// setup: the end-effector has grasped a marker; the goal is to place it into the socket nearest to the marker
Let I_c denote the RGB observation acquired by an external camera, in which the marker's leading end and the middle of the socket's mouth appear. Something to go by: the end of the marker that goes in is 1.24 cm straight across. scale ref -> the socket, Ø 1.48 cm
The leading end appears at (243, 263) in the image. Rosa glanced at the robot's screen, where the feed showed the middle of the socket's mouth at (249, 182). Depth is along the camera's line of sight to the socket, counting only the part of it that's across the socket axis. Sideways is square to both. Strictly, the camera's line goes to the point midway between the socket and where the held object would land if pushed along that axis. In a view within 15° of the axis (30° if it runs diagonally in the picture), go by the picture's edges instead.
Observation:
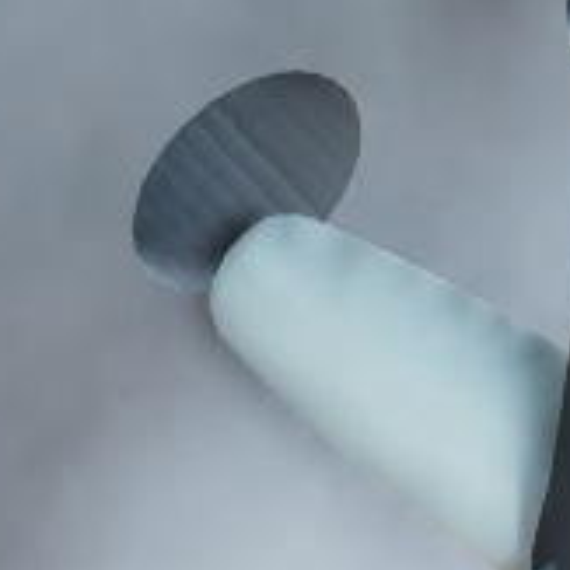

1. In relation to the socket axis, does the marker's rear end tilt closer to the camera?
no
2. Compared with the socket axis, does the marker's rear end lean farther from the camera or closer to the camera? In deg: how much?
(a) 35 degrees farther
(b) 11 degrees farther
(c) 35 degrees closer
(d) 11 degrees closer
b
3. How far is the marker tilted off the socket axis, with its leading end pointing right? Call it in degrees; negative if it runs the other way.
-12
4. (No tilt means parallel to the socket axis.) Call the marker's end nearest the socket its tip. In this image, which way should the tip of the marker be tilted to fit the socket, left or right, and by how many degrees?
Right, 12 degrees
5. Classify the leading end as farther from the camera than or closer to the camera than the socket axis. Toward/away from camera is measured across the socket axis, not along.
farther
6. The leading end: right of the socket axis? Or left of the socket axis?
left
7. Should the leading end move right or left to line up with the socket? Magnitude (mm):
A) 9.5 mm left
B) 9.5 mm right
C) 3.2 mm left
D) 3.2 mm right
D
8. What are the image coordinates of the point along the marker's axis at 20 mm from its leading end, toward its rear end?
(522, 453)
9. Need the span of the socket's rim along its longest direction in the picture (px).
268 px
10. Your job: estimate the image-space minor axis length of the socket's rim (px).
168 px
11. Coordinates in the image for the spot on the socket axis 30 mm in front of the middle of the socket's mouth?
(563, 520)
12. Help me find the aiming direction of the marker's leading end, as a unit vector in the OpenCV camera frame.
[-0.78, -0.46, 0.42]
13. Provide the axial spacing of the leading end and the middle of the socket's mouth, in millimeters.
2.8 mm
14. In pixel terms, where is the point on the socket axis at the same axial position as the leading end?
(275, 211)
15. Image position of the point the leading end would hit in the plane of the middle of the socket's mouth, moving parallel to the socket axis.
(217, 234)
